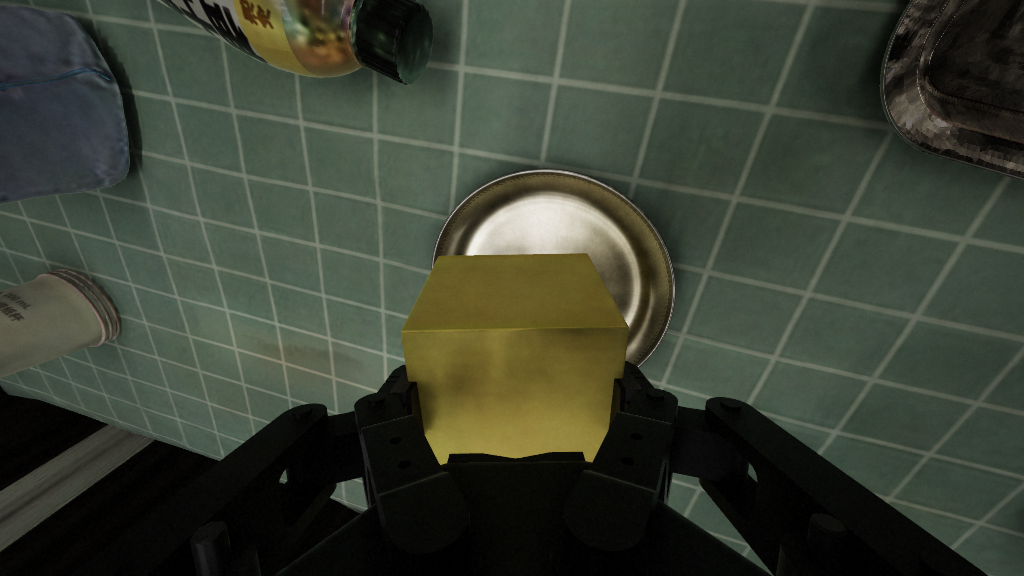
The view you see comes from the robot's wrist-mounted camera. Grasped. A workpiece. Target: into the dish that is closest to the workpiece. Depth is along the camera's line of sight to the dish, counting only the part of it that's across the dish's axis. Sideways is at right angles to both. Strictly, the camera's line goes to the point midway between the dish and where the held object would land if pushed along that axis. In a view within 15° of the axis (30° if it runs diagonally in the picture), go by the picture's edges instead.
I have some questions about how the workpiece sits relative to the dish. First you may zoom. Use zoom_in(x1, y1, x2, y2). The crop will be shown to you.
zoom_in(280, 10, 810, 540)
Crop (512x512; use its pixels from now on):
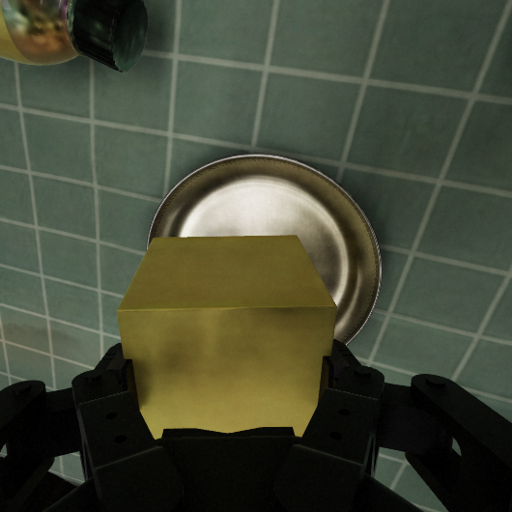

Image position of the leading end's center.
(225, 298)

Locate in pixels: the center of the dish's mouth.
(254, 275)

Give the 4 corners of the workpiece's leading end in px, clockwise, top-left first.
(152, 236), (297, 234), (288, 352), (163, 354)

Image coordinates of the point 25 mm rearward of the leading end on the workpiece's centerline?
(226, 325)

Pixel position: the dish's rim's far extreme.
(216, 355)

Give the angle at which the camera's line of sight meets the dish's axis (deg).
27.1

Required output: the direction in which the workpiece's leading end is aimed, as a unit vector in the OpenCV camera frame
[-0.01, -0.41, 0.91]

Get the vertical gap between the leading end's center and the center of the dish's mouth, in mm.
27.3

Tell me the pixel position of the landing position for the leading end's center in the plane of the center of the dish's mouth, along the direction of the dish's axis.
(236, 277)

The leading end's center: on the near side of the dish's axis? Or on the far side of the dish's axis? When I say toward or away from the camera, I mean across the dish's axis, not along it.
Far side

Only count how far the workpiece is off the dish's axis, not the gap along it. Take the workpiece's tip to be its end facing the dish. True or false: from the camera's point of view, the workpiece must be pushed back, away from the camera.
False

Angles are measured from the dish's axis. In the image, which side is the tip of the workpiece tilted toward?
Left

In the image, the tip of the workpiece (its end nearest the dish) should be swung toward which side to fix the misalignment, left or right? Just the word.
right

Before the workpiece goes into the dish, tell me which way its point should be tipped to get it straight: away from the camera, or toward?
Toward
